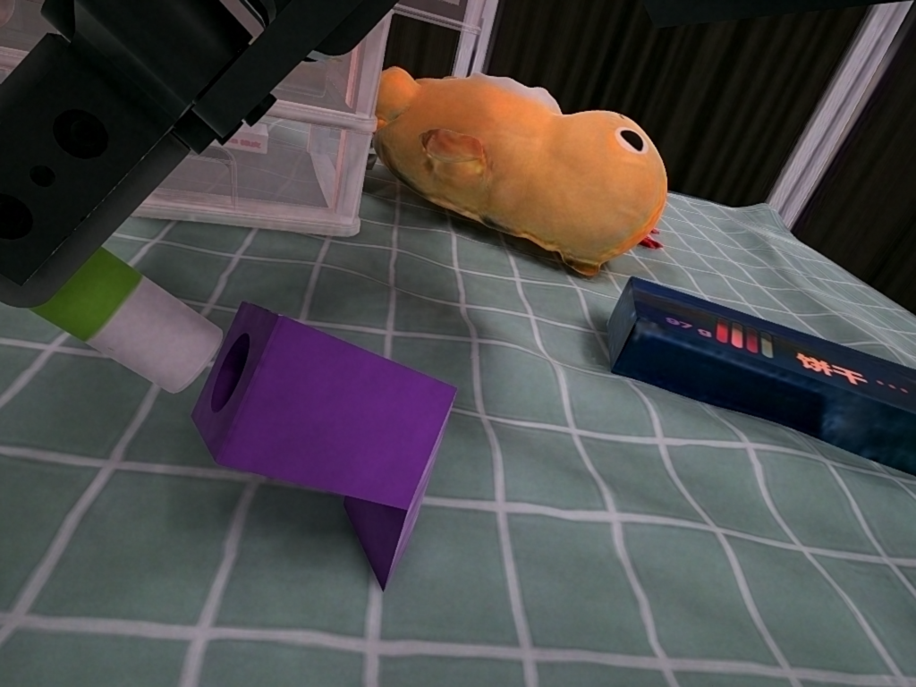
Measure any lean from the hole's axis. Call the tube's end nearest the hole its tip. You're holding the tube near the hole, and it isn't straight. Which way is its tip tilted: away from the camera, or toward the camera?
away
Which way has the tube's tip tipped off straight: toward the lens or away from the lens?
Away from the lens, by 3°.
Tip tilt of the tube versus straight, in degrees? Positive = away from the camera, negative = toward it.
+3°
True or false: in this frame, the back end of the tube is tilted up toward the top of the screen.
True
